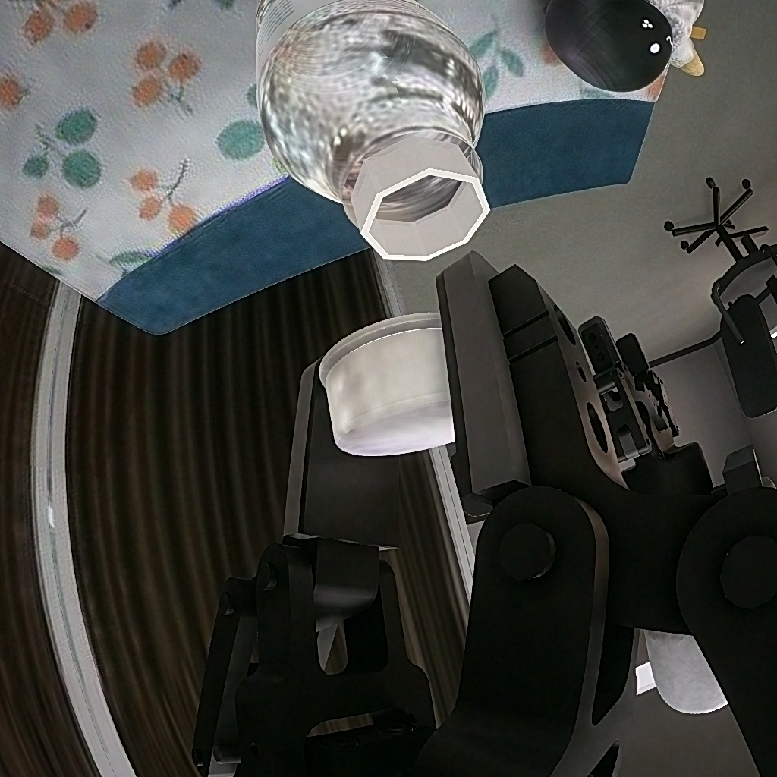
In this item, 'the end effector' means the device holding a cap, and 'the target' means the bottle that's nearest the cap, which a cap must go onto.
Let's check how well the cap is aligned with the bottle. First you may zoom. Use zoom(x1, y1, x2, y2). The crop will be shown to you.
zoom(170, 50, 630, 510)
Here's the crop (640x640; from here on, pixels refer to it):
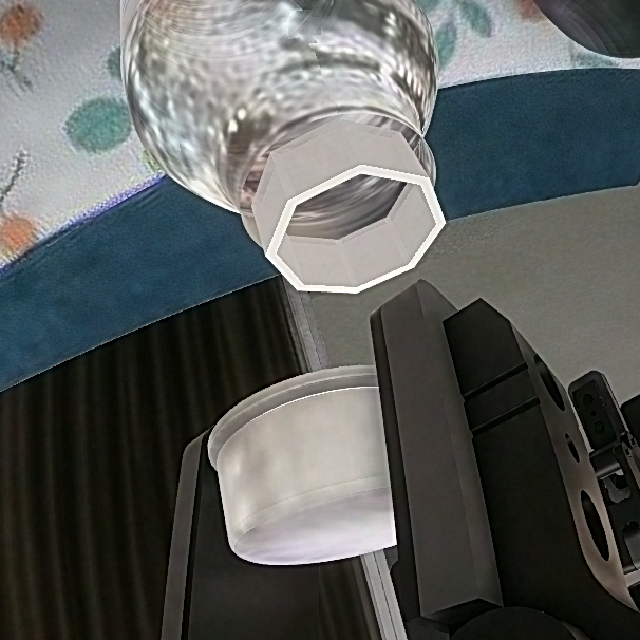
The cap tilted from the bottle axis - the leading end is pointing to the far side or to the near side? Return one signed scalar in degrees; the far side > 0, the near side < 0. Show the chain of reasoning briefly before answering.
If it were straight, the cap would be seen about 67° from end-on
It's seen about 65° from end-on
Its back end leans 67 - 65 = 2° to the near side, so its leading end points to the far side
=> 2
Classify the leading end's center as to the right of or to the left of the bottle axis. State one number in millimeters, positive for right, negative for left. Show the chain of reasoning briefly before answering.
Leading end at (328, 431), bottle at (358, 236)
Gap along the axis ≈ 23.0 mm
Pushed straight on, it lands at (288, 296)
Its miss has a component of 86.0 px left
Scale that way ≈ 7.0 px/mm
Offset = 86.0 / 7.0 = 12.3 mm
=> -12.3
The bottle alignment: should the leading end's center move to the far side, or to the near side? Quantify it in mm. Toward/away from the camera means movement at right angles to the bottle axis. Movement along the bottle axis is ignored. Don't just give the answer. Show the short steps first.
Leading end at (328, 431), bottle at (358, 236)
Gap along the axis ≈ 23.0 mm
Pushed straight on, it lands at (288, 296)
Its miss has a component of 33.5 px to the far side
Scale that way ≈ 4.38 px/mm
Offset = 33.5 / 4.38 = 7.6 mm
=> near side, 7.6 mm
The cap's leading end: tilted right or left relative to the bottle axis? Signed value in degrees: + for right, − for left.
2
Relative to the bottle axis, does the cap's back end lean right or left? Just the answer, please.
left
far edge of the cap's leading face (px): (348, 470)
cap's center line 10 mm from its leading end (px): (344, 503)
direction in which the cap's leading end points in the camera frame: [-0.19, -0.91, 0.36]
